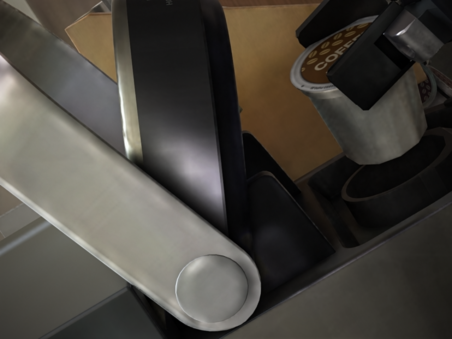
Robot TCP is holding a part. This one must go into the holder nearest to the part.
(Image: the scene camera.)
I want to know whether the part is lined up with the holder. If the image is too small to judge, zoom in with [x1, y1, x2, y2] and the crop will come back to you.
[282, 80, 452, 250]
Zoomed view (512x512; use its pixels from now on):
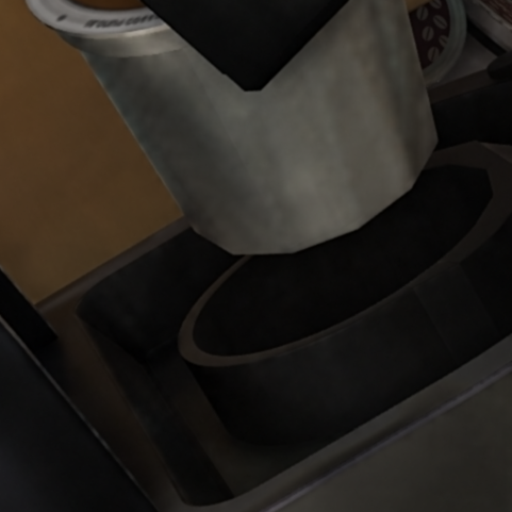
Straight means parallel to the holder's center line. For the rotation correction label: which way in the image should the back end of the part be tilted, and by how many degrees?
Left, 4°
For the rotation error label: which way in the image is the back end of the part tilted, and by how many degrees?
Right, 4°
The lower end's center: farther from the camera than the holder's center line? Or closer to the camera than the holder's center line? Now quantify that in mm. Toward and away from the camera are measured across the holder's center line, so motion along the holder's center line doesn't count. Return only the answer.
15.7 mm farther
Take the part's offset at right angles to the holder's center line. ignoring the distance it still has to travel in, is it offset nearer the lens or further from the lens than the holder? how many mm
further from the lens, 15.7 mm
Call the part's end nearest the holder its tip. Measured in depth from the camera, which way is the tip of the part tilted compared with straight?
Away from the camera
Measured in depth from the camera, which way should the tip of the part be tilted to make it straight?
Toward the camera
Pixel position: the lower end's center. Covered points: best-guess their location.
(314, 173)
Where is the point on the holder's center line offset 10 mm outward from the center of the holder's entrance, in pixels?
(307, 199)
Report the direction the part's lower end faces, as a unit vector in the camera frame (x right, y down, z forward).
[0.44, 0.76, 0.49]
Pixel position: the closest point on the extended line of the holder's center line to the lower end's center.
(314, 213)
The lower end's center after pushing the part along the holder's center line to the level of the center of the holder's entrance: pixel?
(340, 219)
